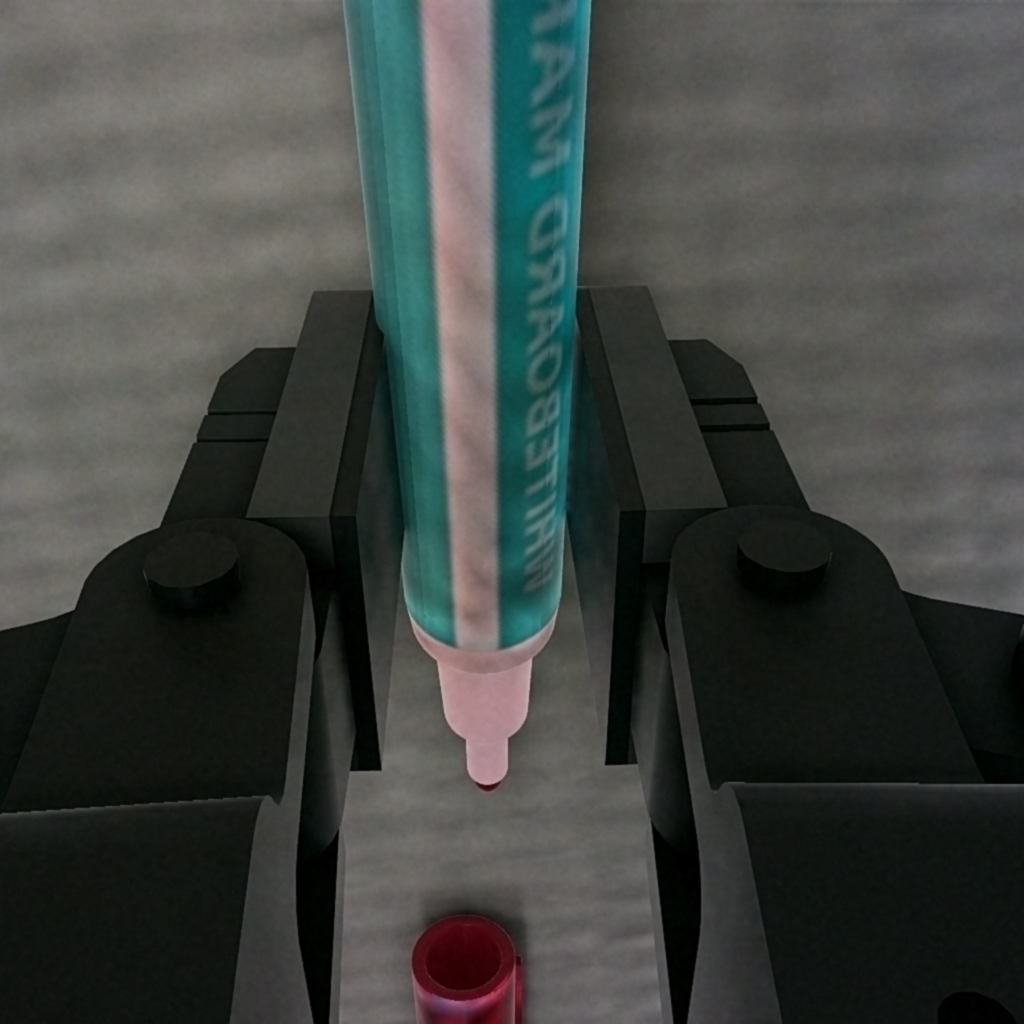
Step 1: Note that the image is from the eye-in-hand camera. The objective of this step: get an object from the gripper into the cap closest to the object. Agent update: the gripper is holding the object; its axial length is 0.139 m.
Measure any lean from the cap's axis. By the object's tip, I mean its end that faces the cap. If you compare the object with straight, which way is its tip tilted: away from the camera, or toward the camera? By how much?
Away from the camera, 17 degrees
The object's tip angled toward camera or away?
away
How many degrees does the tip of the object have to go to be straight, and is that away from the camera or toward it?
17°, toward the camera
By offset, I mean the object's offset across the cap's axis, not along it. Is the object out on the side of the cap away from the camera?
No
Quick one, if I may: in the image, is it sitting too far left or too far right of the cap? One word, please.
right
